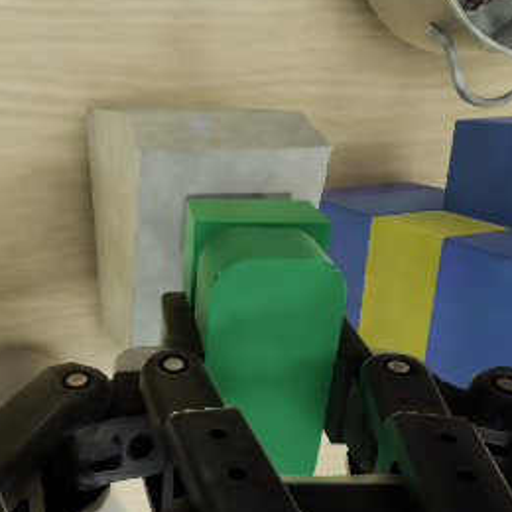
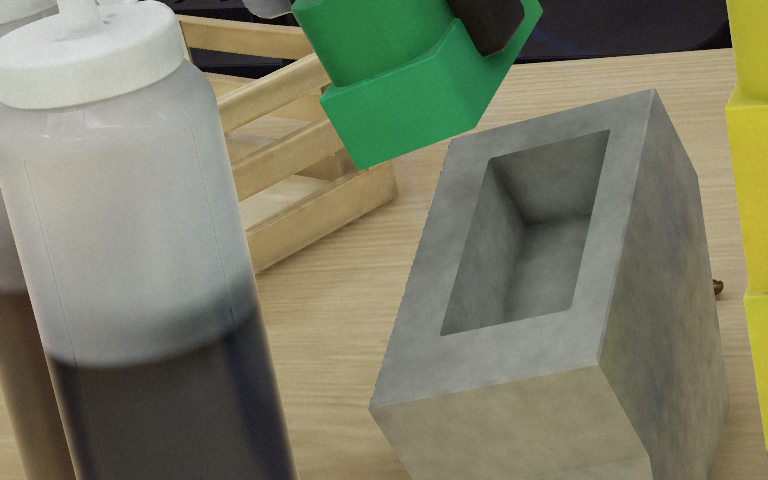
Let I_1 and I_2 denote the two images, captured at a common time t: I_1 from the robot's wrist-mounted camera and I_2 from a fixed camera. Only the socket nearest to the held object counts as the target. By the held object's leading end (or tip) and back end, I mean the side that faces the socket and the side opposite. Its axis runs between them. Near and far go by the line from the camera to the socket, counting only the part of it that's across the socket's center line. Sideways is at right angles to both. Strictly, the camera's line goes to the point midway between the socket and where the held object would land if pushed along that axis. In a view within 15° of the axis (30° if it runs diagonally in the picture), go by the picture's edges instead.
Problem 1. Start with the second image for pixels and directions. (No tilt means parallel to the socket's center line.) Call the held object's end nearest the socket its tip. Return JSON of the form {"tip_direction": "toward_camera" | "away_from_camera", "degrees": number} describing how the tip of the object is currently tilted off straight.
{"tip_direction": "toward_camera", "degrees": 13}
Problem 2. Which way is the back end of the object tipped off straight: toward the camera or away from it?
The back end is tipped away from the camera.
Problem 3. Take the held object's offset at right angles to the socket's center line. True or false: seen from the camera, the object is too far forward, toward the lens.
False
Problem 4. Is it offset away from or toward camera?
Away
